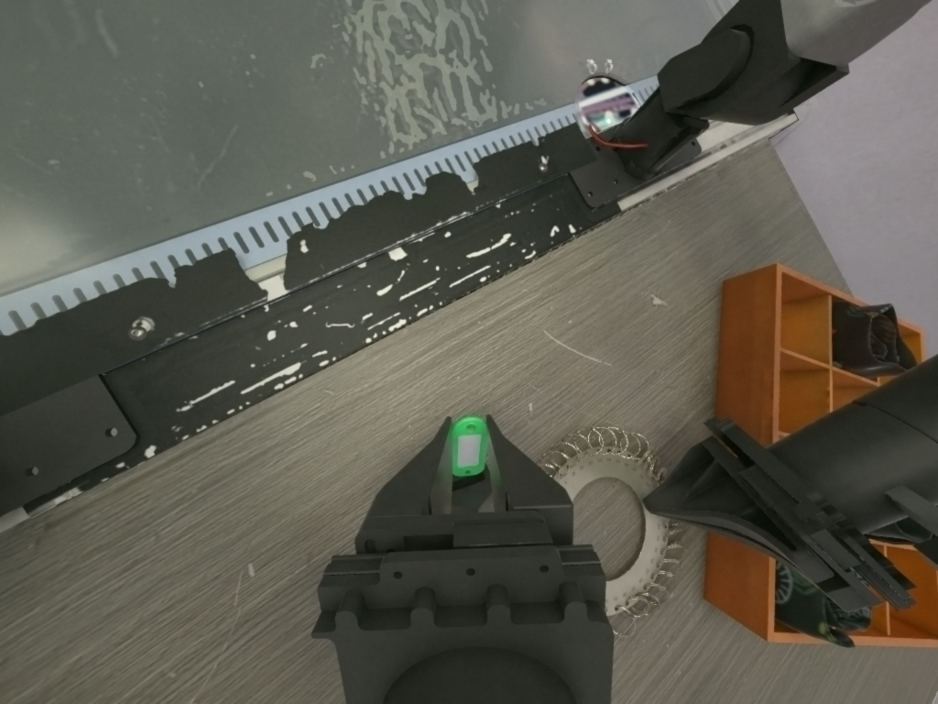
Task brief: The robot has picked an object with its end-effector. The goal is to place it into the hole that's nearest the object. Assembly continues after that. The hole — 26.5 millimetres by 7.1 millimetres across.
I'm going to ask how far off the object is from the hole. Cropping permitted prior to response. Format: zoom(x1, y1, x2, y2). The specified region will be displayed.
zoom(400, 390, 540, 530)
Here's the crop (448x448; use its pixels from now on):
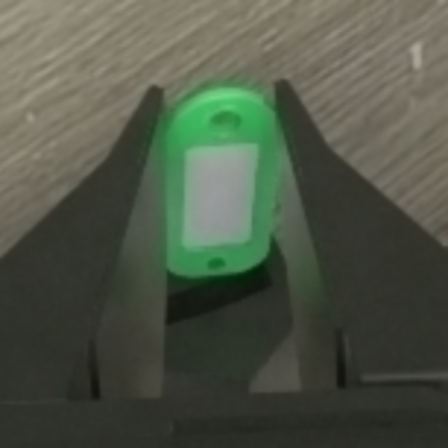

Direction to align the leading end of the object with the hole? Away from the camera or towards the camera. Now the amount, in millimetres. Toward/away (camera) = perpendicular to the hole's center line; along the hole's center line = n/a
3.0 mm away

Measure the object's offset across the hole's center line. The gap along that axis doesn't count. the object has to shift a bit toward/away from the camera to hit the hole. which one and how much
away, 3.0 mm

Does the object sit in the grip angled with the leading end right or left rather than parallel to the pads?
Left

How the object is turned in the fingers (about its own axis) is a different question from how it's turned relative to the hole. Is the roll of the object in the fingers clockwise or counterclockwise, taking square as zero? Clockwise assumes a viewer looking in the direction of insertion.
Counterclockwise

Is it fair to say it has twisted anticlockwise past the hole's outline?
No

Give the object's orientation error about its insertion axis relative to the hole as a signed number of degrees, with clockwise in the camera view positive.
12°
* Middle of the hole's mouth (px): (212, 295)
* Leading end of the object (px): (214, 271)
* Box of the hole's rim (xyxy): [151, 263, 272, 326]
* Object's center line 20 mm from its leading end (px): (218, 205)
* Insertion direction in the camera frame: [0.05, 0.86, 0.50]
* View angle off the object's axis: 37°
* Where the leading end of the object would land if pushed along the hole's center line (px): (217, 307)
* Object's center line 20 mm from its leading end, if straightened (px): (208, 205)
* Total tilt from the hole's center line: 5°
